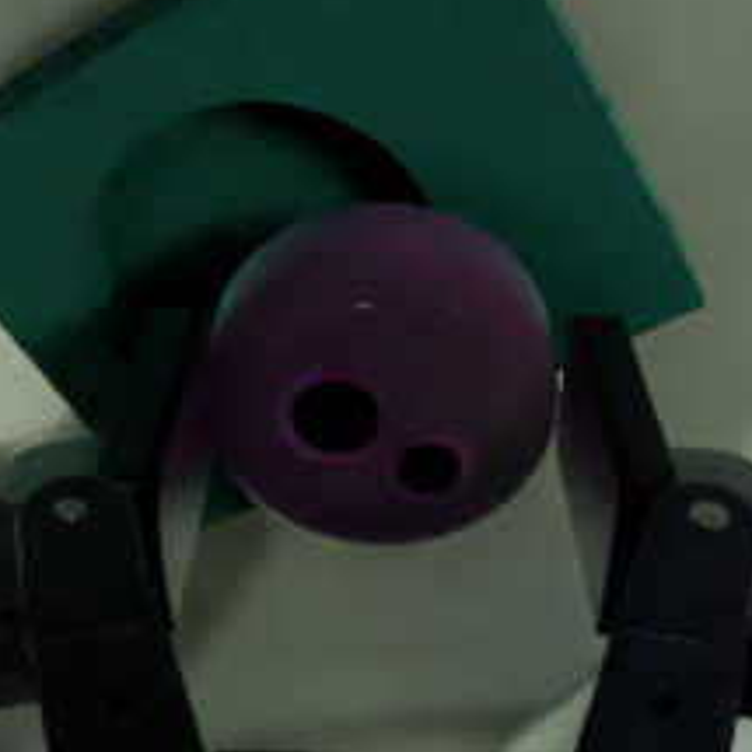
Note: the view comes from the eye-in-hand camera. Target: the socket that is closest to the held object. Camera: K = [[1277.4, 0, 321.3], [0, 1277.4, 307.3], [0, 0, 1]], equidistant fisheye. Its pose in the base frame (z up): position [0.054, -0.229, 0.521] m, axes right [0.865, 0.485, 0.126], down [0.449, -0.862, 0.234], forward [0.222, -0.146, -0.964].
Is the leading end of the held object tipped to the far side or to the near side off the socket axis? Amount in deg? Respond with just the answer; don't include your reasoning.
1 degree to the far side

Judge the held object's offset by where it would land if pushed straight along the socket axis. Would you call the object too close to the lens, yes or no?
No

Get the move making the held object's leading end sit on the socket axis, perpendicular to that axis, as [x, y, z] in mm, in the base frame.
[-17.6, -3.0, -1.2]

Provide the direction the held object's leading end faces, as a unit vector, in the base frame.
[0.00, 0.34, -0.94]

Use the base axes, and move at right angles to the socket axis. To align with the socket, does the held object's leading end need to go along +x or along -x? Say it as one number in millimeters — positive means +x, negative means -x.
-18

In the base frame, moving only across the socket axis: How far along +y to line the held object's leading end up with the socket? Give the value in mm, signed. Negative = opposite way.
-3

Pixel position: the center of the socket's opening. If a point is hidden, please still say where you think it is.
(259, 274)

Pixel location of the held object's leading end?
(380, 352)

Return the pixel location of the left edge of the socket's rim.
(75, 253)

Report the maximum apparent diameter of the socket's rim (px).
367

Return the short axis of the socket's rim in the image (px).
319

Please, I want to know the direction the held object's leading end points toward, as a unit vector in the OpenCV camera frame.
[0.05, -0.52, 0.85]

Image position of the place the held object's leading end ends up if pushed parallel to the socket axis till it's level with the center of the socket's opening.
(381, 315)
